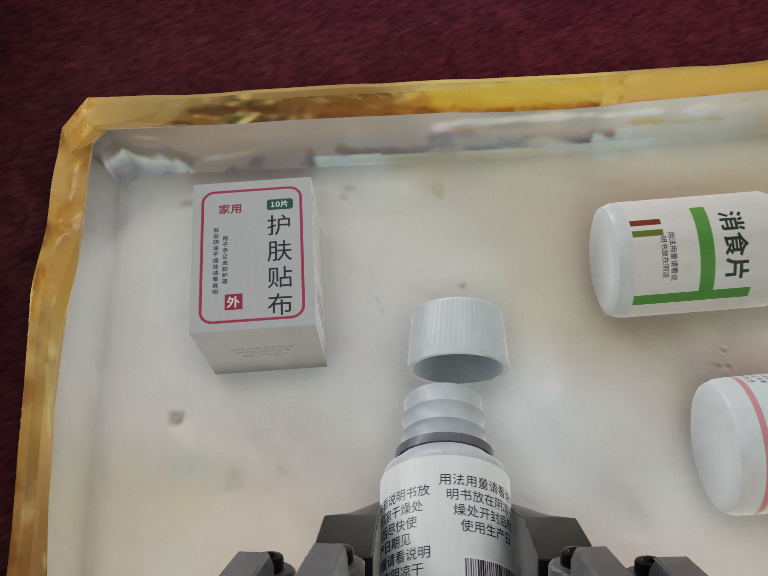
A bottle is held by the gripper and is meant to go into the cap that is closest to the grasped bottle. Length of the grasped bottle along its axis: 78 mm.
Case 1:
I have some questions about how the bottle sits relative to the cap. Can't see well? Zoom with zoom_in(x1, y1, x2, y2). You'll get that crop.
zoom_in(300, 206, 670, 576)
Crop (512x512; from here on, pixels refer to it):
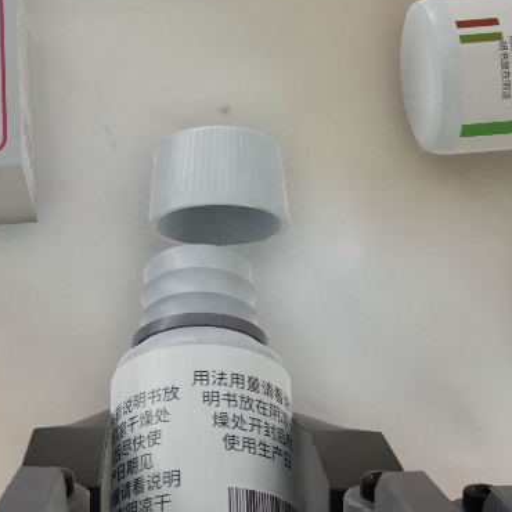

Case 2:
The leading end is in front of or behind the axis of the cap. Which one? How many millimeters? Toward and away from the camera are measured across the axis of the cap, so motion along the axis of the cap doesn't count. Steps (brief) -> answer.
Leading end at (197, 272), cap at (218, 226)
Gap along the axis ≈ 9.7 mm
Pushed straight in, it lands at (197, 226)
Its miss has a component of 0.1 px away from the viewer
Scale that way ≈ 1.6 px/mm
Offset = 0.1 / 1.6 = 0.1 mm
So: behind, 0.1 mm

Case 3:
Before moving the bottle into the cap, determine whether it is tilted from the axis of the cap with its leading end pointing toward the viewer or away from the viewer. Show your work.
If it were straight, the bottle would be seen about 73° from end-on
It's seen about 59° from end-on
Its back end leans 73 - 59 = 14° toward the viewer, so its leading end points away from the viewer
So: away

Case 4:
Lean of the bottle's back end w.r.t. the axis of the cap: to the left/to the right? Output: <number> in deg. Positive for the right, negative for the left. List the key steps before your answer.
Leading end at (197, 272)
30 mm back along its center line: (201, 414)
If it were straight, that would be at (199, 426)
The difference has a component of 2.5 px to the right
At about 5.38 px/mm, that's 2.5 / 5.38 = 0.5 mm
Its back end leans asin(0.5 / 30) = 1° that way, so its leading end points to the left
So: 1
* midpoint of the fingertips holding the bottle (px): (199, 425)
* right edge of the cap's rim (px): (282, 225)
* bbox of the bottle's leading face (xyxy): [144, 244, 251, 299]
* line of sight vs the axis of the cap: 71°
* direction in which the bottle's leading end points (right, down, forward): [0.02, -0.79, 0.62]
